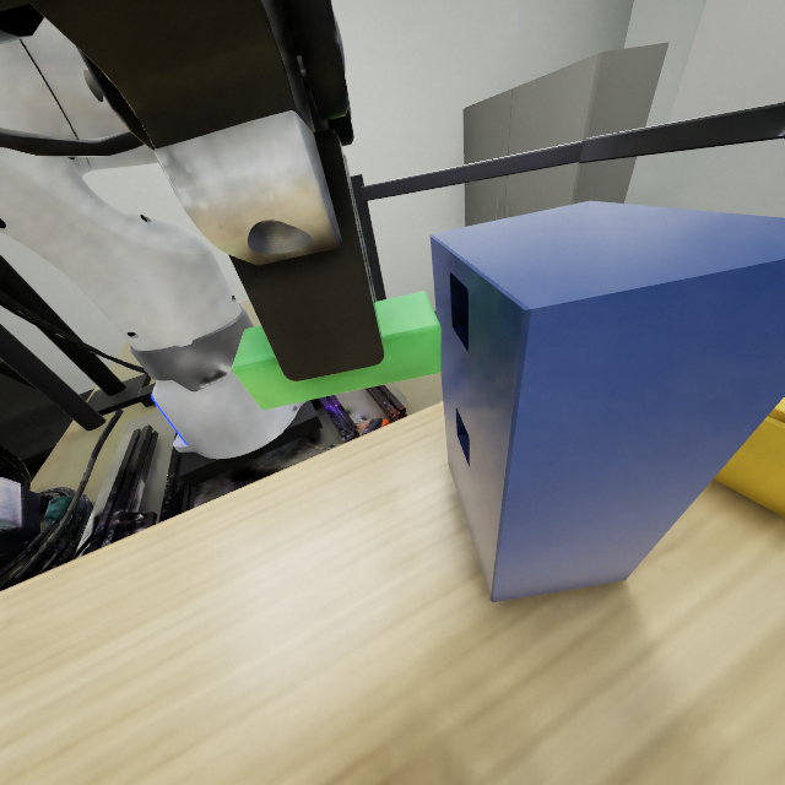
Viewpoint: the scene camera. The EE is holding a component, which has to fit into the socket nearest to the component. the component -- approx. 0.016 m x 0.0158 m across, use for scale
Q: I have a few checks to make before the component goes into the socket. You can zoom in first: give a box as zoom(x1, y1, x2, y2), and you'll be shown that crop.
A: zoom(200, 50, 600, 450)
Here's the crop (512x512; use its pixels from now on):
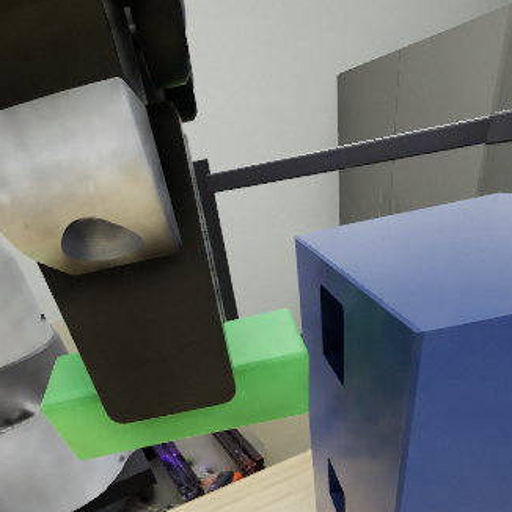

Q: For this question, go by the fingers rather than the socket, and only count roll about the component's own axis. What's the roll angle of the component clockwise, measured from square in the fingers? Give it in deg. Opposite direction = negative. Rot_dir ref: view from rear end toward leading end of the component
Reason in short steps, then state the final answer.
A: Across its leading end, its midline runs from [299, 327] to [301, 389]
Square in the fingers, that would run from [296, 322] to [303, 394]
So it's rolled about 14° clockwise
So: 14

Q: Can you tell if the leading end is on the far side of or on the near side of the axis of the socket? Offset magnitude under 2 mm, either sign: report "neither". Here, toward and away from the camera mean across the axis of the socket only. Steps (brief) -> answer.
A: Leading end at [300, 360], socket at [331, 333]
Gap along the axis ≈ 8.0 mm
Pushed straight in, it lands at [339, 352]
Its miss has a component of 5.5 px to the near side
Scale that way ≈ 1.25 px/mm
Offset = 5.5 / 1.25 = 4.4 mm
So: Near side

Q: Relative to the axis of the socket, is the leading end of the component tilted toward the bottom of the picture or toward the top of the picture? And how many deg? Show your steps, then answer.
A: Leading end at [300, 360]
30 mm back along its center line: [155, 390]
If it were straight, that would be at [154, 389]
The difference has a component of 0.8 px toward the bottom of the picture
At about 5.01 px/mm, that's 0.8 / 5.01 = 0.2 mm
Its rear end leans asin(0.2 / 30) = 0° that way
So: 0°

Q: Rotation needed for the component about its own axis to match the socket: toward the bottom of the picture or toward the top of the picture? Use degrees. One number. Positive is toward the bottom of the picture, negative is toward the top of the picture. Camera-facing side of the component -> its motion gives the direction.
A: -13

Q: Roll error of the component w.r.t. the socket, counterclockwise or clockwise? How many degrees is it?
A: Clockwise, 13°

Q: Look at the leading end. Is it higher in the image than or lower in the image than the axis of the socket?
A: Lower

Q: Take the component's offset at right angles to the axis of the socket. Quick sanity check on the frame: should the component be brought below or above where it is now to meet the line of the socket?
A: Above

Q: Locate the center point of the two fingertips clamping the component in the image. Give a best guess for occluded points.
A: [180, 378]

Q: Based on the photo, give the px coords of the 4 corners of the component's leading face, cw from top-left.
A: [290, 304], [309, 352], [310, 414], [293, 366]

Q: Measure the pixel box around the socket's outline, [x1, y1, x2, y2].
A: [319, 282, 344, 387]

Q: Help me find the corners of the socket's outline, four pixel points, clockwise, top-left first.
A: [319, 282], [343, 306], [344, 387], [322, 353]

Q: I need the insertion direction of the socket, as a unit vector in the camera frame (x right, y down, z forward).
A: [0.98, -0.19, -0.03]

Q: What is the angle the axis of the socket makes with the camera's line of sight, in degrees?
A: 76°

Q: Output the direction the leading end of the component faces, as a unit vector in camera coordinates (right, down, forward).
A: [0.98, -0.19, -0.03]
